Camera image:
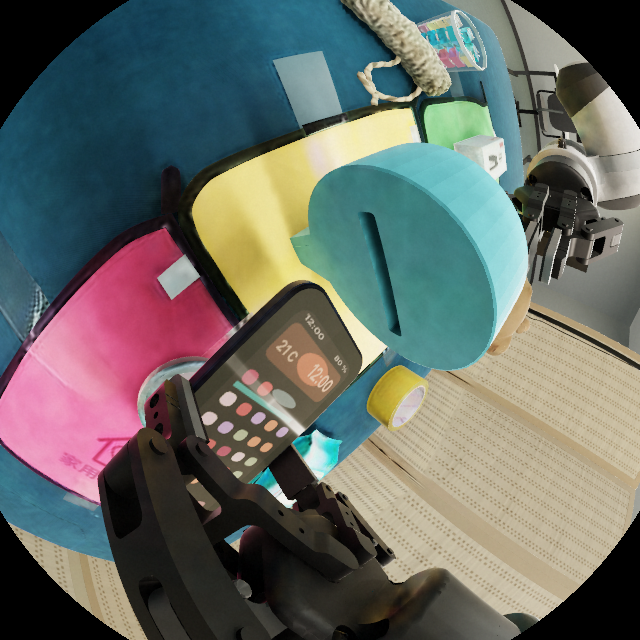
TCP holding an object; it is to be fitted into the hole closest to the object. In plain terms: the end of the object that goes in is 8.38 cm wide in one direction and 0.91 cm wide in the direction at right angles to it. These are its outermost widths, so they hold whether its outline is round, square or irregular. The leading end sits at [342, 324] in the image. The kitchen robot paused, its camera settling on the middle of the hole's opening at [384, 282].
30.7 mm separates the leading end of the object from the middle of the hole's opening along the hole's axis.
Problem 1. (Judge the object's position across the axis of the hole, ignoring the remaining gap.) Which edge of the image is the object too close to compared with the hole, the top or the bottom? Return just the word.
bottom

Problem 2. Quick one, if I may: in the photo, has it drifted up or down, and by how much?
Down, 2.8 mm

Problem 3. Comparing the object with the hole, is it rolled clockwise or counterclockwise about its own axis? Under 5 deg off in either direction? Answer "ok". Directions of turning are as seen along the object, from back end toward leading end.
ok

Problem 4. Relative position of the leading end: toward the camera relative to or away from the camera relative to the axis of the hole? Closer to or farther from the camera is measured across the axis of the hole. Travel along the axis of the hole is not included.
away

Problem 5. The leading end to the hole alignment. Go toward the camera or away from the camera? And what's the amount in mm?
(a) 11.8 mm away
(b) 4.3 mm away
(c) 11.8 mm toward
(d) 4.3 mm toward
c

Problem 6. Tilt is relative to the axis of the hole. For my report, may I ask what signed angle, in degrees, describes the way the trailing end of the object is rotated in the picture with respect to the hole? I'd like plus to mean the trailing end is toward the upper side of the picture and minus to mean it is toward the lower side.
-6°

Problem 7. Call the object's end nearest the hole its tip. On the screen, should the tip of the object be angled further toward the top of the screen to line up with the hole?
No

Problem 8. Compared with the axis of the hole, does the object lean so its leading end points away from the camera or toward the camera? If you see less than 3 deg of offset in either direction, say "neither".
toward

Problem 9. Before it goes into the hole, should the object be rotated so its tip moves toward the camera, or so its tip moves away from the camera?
It should be rotated so its tip moves away from the camera.

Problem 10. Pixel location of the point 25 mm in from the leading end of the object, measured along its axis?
[311, 356]

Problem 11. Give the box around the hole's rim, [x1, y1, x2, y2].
[356, 211, 401, 337]

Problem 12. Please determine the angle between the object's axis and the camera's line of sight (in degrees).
75 deg

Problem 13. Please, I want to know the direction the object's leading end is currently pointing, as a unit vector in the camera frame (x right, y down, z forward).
[0.69, -0.69, 0.21]

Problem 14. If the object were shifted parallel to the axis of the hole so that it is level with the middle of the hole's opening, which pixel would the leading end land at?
[379, 293]

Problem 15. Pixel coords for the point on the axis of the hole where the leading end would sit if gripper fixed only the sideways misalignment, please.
[345, 315]
